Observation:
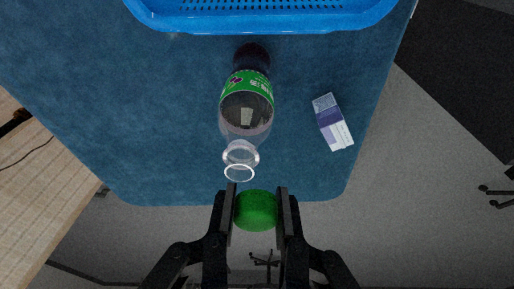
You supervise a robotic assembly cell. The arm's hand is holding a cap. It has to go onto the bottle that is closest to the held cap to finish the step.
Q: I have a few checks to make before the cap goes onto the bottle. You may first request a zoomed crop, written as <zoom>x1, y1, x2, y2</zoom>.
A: <zoom>180, 110, 300, 230</zoom>
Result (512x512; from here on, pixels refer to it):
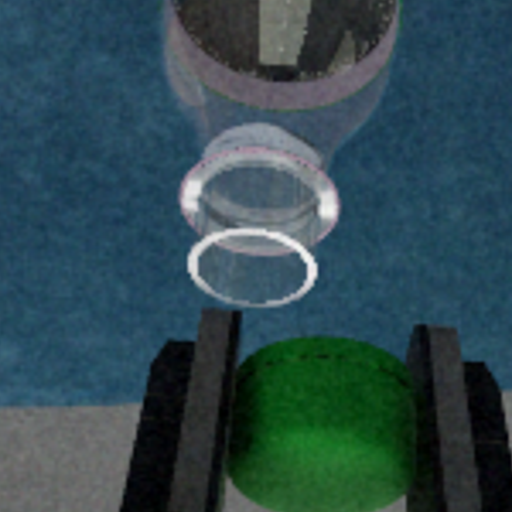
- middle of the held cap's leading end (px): (323, 386)
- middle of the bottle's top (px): (252, 270)
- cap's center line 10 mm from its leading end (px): (322, 441)
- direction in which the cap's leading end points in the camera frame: [0.02, -0.69, 0.72]
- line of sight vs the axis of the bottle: 53°
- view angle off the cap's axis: 59°
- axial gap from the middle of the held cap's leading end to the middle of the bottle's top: 25.8 mm
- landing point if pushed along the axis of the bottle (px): (328, 265)
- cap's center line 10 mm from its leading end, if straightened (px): (321, 442)
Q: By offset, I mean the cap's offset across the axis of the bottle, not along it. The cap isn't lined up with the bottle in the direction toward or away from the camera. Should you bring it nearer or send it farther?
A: Farther
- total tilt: 1°
